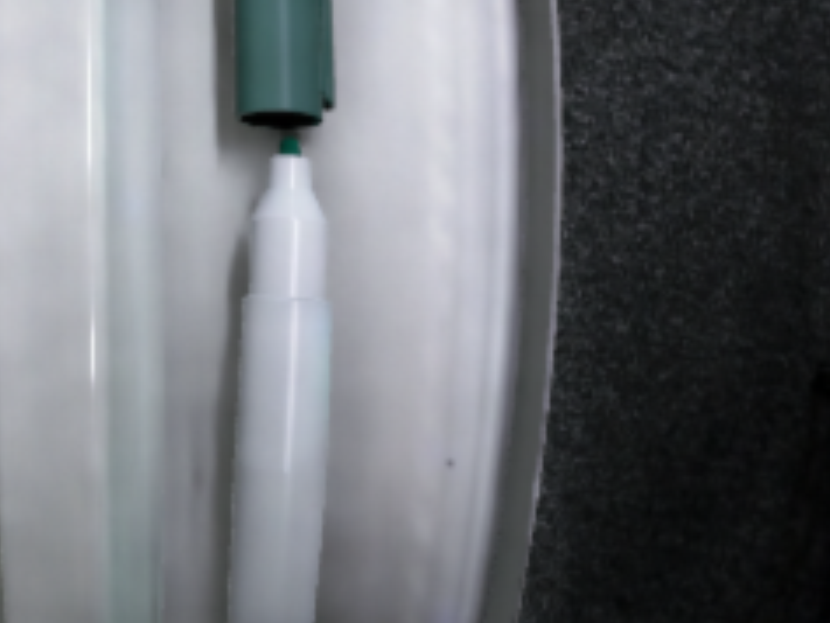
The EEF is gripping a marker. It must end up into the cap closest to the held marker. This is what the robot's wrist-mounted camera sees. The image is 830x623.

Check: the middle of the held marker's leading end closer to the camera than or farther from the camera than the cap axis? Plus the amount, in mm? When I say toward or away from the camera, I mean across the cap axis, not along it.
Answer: Hard to tell from this view: probably between 7 mm closer and 5 mm farther. A closer look or another angle would help.
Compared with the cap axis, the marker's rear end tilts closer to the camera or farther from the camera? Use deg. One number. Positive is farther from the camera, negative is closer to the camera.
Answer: 0
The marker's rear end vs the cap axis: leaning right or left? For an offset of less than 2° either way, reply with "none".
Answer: none
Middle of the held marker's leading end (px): (289, 137)
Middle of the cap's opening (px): (278, 119)
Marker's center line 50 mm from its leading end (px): (283, 408)
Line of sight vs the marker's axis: 77°
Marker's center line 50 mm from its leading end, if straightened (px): (287, 408)
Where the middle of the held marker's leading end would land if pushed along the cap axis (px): (289, 119)
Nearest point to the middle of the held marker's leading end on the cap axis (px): (279, 138)
